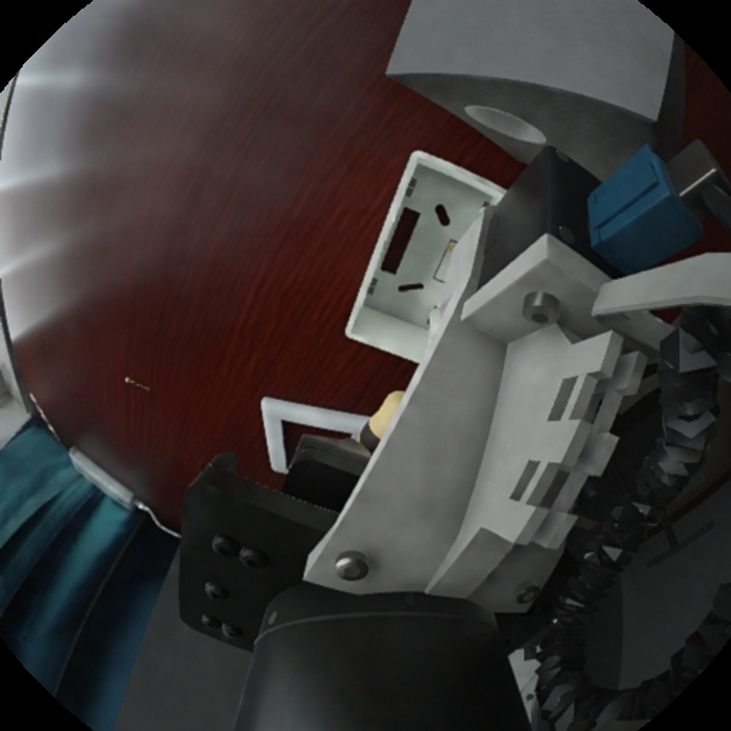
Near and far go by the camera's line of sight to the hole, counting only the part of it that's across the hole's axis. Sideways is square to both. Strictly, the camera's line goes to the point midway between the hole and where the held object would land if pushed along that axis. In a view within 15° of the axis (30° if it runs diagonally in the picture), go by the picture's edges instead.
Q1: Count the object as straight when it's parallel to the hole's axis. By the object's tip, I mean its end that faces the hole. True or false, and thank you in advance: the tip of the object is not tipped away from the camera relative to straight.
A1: False
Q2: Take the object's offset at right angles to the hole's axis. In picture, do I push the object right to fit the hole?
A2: No
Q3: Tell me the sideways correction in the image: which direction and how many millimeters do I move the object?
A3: Left, 5.5 mm
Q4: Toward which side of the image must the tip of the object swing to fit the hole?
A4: Left
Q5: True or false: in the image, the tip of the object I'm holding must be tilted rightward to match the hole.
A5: False
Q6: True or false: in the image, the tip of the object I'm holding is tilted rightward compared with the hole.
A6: True
